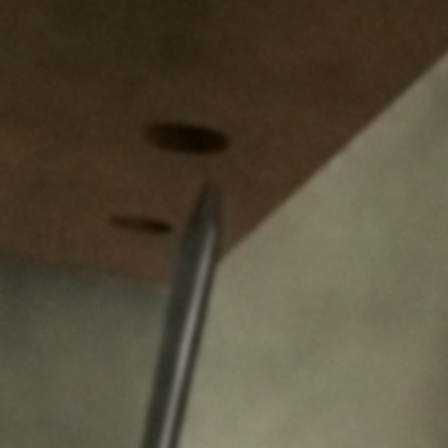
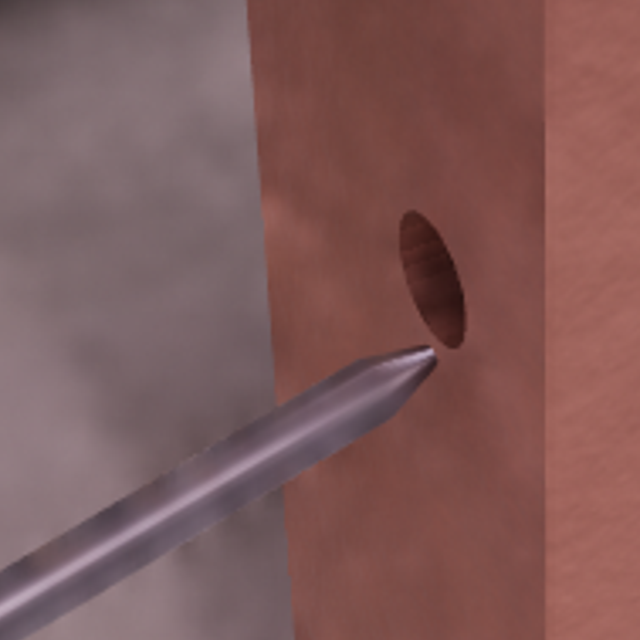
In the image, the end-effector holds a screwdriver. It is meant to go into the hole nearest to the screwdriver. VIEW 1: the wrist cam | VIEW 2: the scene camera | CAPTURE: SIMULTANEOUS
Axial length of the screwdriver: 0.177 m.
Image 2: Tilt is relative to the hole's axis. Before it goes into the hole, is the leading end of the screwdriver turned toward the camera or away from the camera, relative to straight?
toward

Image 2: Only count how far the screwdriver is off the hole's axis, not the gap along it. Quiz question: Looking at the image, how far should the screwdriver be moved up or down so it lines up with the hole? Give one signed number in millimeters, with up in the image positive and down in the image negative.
+5 mm

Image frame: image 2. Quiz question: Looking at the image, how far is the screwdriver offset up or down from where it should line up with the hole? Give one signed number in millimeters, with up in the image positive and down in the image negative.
-5 mm

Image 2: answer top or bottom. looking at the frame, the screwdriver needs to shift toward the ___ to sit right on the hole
top

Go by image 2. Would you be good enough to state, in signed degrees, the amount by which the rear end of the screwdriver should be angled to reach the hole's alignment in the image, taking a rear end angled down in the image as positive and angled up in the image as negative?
-10°

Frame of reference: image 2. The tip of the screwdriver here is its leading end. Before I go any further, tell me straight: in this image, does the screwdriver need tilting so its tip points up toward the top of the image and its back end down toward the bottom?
No

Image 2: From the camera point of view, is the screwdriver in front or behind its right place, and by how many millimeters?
In front, 1 mm

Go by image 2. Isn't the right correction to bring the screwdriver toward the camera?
No
